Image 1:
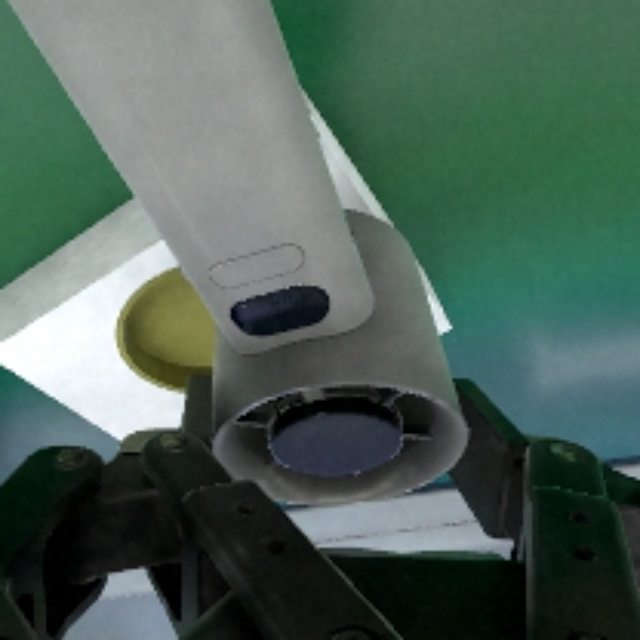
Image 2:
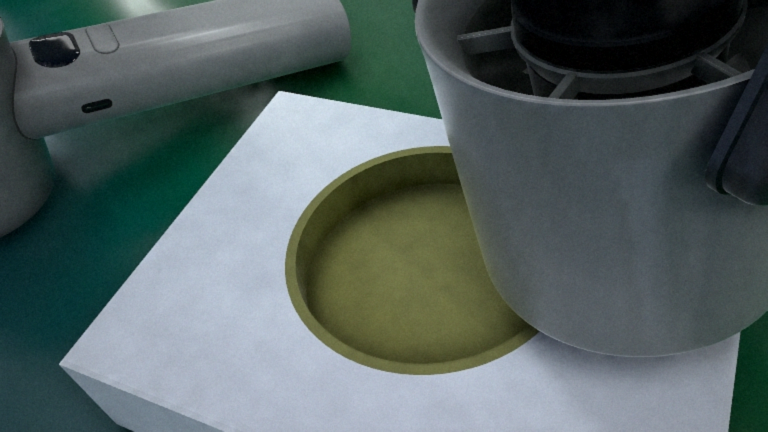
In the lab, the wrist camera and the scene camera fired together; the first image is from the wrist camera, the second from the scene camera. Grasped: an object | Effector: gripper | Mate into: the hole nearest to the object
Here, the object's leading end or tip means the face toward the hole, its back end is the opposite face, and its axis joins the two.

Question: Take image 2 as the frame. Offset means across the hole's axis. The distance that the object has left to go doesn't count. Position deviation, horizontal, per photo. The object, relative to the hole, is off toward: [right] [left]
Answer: Right
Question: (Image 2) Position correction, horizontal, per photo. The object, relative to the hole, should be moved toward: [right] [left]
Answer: Left
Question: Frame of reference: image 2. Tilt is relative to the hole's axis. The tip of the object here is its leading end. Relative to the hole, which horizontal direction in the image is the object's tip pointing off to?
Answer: Right
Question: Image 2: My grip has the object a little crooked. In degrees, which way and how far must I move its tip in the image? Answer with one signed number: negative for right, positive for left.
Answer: 8°
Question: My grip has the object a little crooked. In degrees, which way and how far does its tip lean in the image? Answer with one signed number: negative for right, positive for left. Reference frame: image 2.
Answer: -8°
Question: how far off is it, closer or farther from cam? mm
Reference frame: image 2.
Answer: closer, 3.3 mm
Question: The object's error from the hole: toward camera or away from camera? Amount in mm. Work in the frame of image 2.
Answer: Toward camera, 3.3 mm.
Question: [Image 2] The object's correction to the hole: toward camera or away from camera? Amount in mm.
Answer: Away from camera, 3.3 mm.
